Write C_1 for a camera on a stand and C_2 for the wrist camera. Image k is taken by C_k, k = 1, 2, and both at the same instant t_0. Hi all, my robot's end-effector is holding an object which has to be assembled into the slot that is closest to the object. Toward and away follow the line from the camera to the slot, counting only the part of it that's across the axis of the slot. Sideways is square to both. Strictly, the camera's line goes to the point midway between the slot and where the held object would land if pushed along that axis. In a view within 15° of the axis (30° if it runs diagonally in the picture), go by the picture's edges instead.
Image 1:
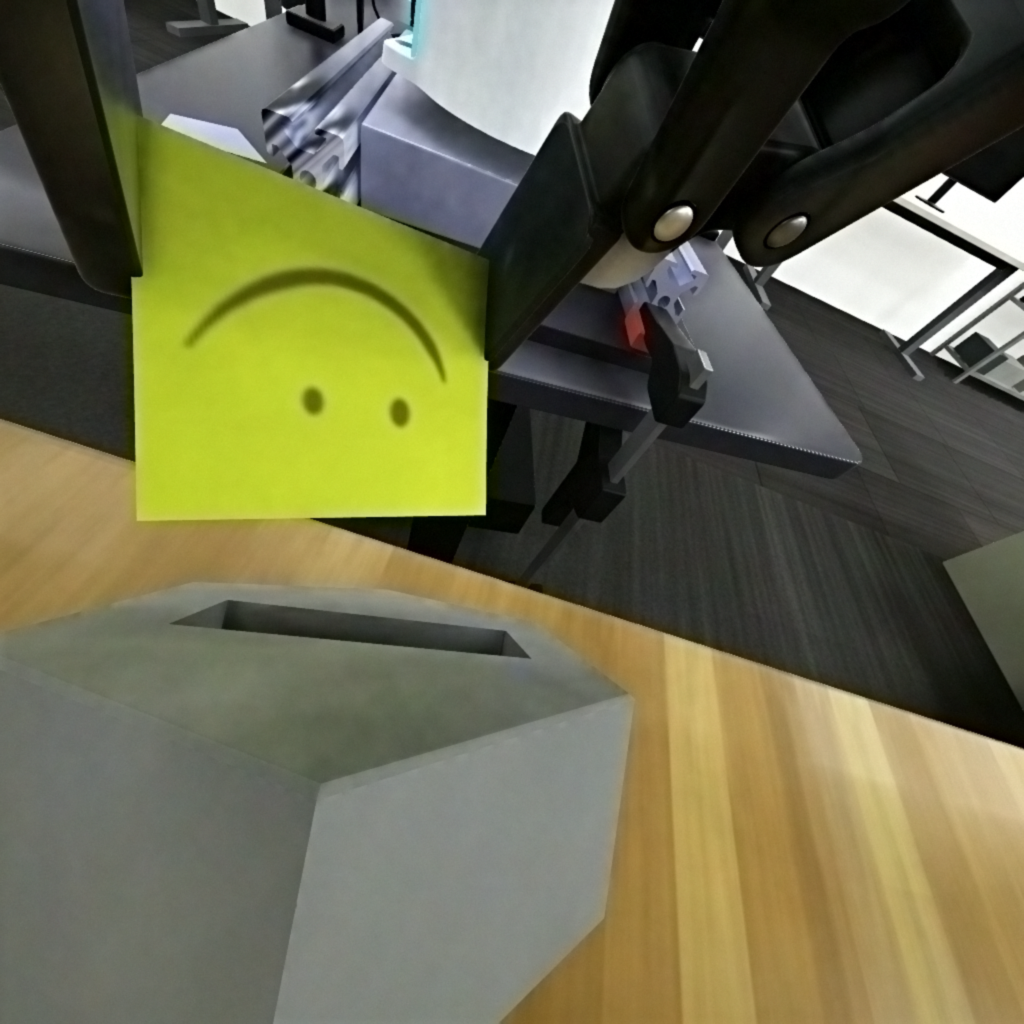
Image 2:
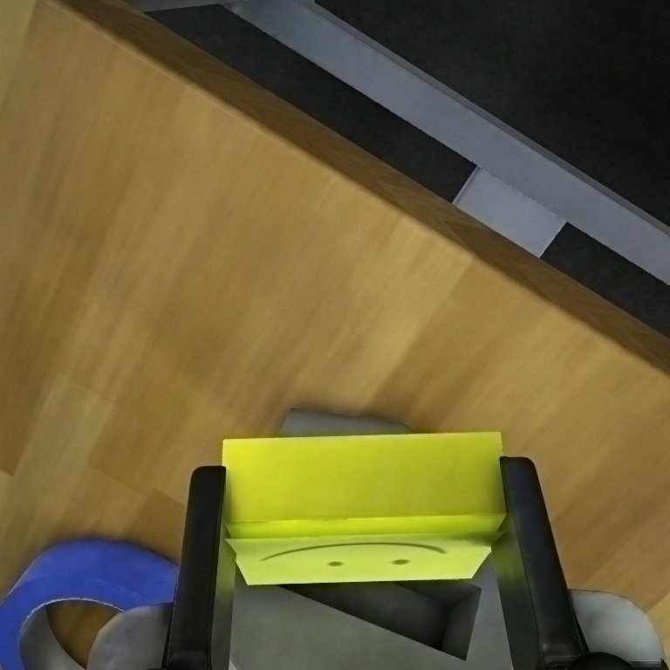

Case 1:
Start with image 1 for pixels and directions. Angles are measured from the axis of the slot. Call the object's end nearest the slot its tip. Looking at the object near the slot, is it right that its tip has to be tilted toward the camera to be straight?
Yes
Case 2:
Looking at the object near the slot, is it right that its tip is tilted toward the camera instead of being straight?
No
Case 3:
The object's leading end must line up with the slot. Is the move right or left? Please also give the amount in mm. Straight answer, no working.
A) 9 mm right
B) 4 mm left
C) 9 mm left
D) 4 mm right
A
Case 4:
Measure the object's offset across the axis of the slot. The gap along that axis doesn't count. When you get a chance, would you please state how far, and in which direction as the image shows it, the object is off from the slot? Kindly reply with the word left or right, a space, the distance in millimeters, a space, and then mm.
left 9 mm
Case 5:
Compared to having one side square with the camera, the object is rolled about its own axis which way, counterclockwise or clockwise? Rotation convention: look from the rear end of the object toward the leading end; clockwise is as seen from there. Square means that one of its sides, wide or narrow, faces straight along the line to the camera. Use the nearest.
counterclockwise
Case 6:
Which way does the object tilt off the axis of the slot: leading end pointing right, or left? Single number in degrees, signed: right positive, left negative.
11
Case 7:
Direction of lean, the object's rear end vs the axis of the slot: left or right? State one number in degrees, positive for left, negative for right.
11
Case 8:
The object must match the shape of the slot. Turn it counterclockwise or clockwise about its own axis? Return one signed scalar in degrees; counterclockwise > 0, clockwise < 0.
-21
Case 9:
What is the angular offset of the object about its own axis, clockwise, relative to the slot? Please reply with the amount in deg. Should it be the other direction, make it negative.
-21
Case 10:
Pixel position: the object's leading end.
(340, 515)
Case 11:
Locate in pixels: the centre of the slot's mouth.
(374, 628)
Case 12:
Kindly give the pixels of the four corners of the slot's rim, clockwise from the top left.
(168, 624), (227, 599), (505, 630), (531, 658)
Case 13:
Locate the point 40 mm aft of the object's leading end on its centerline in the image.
(339, 292)
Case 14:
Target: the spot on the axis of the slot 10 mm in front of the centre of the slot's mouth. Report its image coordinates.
(384, 573)
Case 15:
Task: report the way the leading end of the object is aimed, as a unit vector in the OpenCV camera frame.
[-0.01, 1.00, 0.02]
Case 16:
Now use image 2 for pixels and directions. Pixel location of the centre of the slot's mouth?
(375, 584)
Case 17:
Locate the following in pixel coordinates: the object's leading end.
(358, 546)
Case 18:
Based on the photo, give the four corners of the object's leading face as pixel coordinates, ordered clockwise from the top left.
(249, 516), (463, 510), (471, 578), (247, 585)
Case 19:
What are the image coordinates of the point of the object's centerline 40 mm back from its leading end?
(362, 492)
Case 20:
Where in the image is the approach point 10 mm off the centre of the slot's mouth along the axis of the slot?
(384, 575)
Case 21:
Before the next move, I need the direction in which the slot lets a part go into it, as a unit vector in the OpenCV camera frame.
[-0.18, 0.49, 0.85]
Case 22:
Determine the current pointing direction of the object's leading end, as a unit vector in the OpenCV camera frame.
[0.01, 0.50, 0.86]
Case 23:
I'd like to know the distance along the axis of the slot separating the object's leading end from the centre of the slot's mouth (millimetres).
19 mm
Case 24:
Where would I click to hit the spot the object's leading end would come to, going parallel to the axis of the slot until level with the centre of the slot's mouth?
(342, 565)
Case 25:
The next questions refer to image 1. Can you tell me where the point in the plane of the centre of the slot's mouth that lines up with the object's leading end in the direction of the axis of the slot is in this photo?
(319, 620)
